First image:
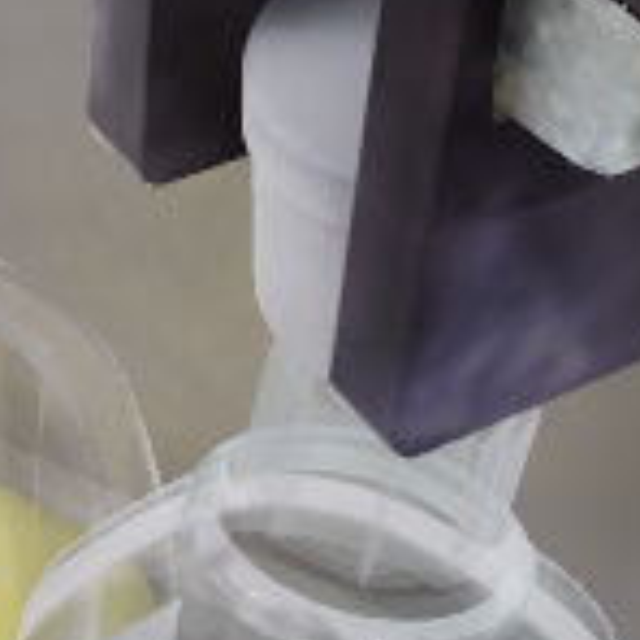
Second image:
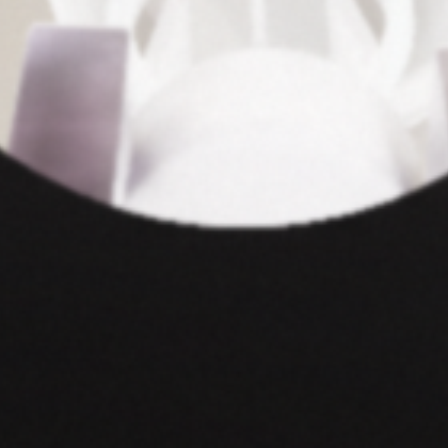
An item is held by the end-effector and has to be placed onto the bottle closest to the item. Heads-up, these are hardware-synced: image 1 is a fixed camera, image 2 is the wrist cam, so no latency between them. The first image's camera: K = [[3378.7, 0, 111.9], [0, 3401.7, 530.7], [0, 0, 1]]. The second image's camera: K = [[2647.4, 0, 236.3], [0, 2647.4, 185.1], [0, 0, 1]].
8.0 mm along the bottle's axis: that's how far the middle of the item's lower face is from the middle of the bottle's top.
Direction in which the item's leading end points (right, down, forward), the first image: [0.07, 0.66, 0.75]
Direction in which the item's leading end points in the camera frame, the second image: [0.00, -0.35, 0.94]
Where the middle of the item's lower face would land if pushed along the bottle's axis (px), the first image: x=405, y=379
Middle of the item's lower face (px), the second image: x=265, y=199
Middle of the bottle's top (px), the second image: x=265, y=134
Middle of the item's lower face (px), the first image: x=435, y=277
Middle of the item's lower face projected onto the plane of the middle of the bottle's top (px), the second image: x=262, y=131

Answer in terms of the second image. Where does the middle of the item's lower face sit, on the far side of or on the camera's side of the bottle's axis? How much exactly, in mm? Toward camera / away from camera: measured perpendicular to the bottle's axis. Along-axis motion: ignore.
Camera's side, 0.4 mm
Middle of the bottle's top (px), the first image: x=407, y=376
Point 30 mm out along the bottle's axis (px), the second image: x=280, y=414

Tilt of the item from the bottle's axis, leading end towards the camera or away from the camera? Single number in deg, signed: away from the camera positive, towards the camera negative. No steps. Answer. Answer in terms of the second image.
19

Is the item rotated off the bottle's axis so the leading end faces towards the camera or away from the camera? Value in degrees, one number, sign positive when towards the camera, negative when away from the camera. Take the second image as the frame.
-19

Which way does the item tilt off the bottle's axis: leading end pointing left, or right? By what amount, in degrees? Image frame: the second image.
0 degrees
